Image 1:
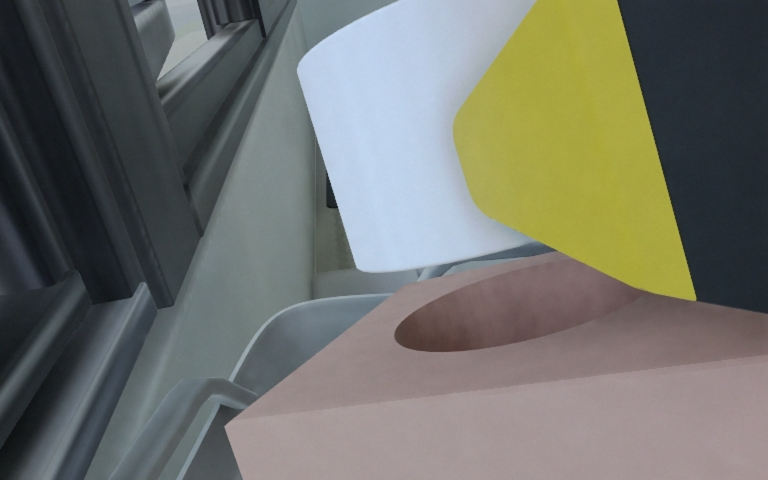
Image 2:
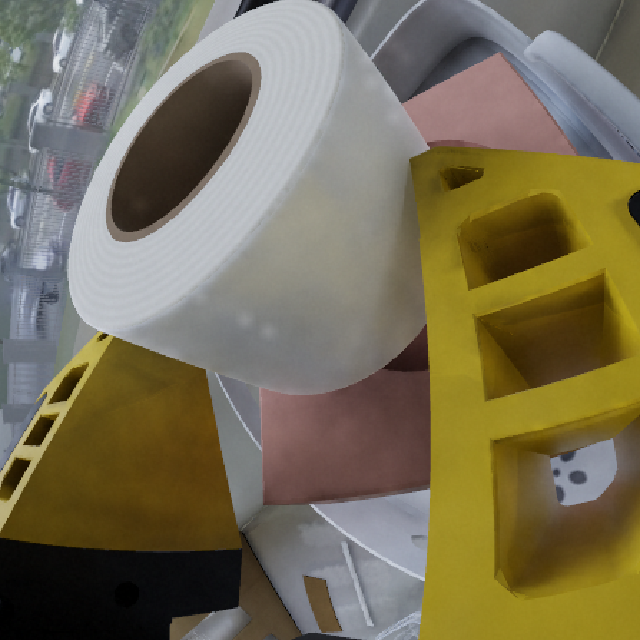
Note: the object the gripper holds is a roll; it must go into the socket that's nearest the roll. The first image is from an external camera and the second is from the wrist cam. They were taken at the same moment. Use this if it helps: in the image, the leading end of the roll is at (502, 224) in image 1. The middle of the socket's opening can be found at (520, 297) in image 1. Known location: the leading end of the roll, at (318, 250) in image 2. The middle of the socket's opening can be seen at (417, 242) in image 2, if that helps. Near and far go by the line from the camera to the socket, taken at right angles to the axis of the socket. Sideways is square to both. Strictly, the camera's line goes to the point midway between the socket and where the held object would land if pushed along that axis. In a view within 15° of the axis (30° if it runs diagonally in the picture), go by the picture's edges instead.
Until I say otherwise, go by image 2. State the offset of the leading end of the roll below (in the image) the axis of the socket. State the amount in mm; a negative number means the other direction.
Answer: 17.7

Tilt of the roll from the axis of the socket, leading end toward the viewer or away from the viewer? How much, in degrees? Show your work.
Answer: Leading end at (318, 250)
30 mm back along its center line: (223, 177)
If it were straight, that would be at (223, 176)
The difference has a component of 1.3 px toward the viewer
At about 2.82 px/mm, that's 1.3 / 2.82 = 0.5 mm
Its tail end leans asin(0.5 / 30) = 1° that way, so its leading end points away from the viewer
So: 1 deg away

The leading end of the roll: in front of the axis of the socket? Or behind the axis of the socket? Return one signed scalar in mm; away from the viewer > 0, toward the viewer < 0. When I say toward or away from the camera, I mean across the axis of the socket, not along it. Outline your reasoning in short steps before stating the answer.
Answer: Image 2: leading end at (318, 250), socket at (417, 242)
Image 1: leading end at (502, 224), socket at (520, 297)
Let g be the gap along the axis, d the offset away from image 2's camera, and s the offset downward in image 2
s ≈ 17.7 mm
In image 2 it looks 12.6 mm out along the axis: 0.59 g + 0.8 d - 0.11 s = 12.6
In image 1 it looks 15.6 mm out along the axis: 0.97 g - 0.05 d - 0.25 s = 15.6
Solving: g = 20.8 mm, d = 2.9 mm
So: 2.9

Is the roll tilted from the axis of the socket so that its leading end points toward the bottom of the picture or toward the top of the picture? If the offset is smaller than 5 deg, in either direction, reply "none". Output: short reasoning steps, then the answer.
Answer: Leading end at (318, 250)
30 mm back along its center line: (223, 177)
If it were straight, that would be at (223, 176)
The difference has a component of 0.2 px toward the bottom of the picture
At about 5.63 px/mm, that's 0.2 / 5.63 = 0.0 mm
Its tail end leans asin(0.0 / 30) = 0° that way
So: none
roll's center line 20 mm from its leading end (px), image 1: (477, 132)
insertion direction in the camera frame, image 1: [0.30, 0.95, 0.10]
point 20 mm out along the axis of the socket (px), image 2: (382, 200)
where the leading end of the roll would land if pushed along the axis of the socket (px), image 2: (362, 286)
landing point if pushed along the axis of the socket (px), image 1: (529, 317)
